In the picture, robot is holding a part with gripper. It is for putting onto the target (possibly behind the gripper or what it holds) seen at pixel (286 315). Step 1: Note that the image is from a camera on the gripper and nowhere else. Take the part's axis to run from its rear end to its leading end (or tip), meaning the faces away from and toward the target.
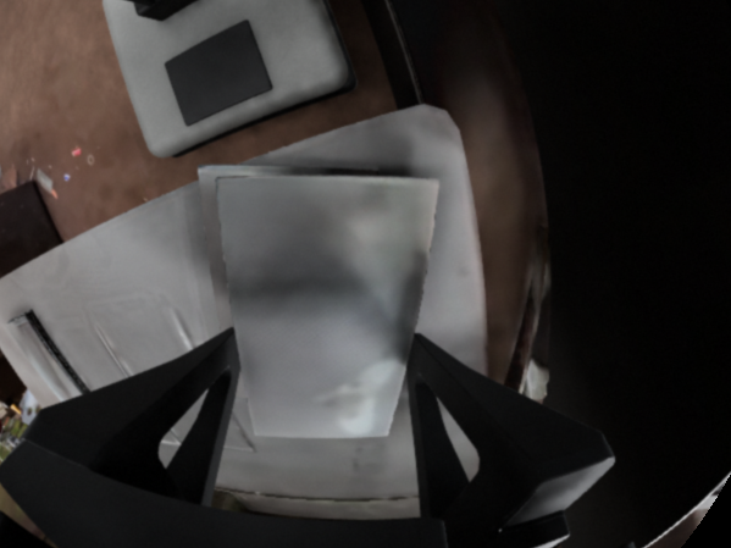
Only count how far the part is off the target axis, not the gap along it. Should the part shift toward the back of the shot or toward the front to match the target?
Toward the back

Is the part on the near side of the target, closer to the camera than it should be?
Yes

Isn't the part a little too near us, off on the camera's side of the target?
Yes

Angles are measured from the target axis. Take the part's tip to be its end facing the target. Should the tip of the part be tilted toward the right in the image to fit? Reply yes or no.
yes

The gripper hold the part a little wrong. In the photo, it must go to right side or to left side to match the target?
Left side

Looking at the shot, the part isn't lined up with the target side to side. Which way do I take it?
Left

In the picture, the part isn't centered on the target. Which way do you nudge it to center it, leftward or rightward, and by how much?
Leftward, 16 mm
